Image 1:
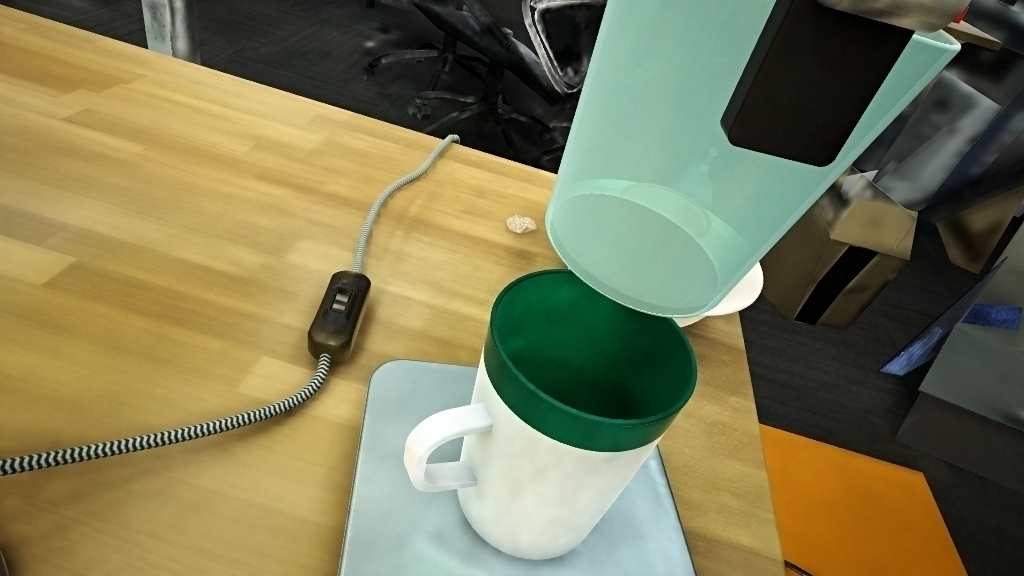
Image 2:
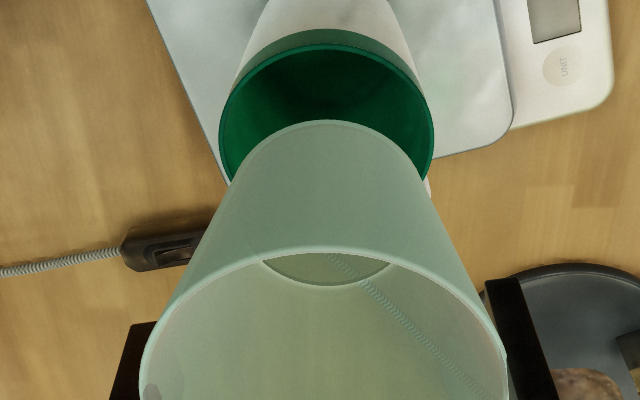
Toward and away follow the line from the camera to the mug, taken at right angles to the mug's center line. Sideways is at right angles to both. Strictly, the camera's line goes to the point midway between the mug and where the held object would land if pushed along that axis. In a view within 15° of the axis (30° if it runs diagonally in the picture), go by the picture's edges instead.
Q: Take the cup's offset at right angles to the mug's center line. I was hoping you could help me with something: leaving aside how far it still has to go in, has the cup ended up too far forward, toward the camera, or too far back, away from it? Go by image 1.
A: forward
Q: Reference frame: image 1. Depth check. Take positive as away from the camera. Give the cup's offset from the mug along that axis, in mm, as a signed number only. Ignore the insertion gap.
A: -0.6
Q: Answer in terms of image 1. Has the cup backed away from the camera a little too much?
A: No
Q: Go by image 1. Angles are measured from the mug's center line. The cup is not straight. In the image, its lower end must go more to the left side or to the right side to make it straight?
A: right
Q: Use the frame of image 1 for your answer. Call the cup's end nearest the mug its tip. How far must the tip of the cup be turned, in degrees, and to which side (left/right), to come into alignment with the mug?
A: 5 degrees, right
